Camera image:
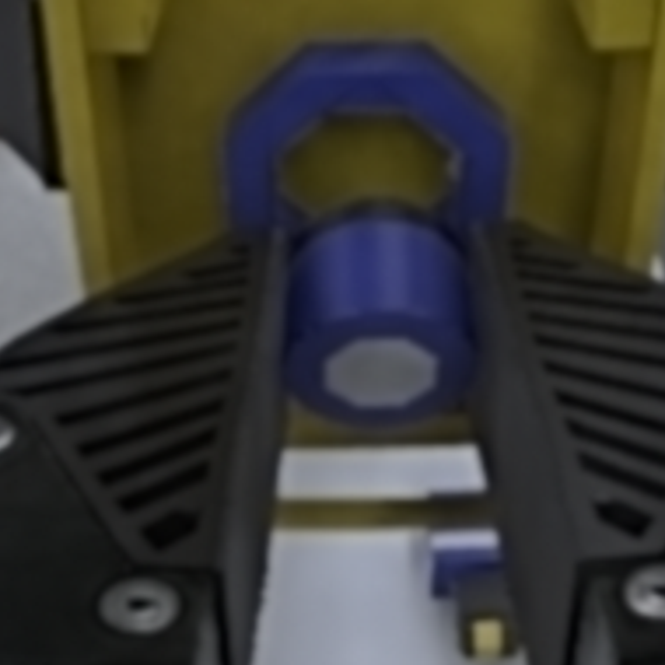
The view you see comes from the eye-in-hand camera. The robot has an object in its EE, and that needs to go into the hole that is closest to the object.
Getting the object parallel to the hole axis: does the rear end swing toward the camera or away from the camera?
toward
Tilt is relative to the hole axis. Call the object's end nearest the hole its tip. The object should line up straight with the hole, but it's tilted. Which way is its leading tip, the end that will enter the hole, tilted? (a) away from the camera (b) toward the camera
b
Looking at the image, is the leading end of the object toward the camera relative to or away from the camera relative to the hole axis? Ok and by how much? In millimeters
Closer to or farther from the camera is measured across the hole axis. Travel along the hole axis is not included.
away, 3.7 mm
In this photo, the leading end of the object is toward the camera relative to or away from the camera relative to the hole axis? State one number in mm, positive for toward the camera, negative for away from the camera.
-3.7
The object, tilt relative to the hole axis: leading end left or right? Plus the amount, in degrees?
0 degrees
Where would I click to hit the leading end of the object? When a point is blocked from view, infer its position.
[374, 251]
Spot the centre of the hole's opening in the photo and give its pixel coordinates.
[366, 193]
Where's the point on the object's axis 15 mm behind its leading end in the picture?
[379, 343]
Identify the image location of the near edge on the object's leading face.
[371, 190]
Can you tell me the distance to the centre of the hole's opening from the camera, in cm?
15.1 cm
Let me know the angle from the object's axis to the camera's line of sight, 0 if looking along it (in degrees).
46 degrees
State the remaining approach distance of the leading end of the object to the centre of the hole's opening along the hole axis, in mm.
7.3 mm
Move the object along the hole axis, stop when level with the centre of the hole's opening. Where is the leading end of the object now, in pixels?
[372, 216]
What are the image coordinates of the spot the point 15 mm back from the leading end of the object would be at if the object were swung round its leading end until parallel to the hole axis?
[379, 332]
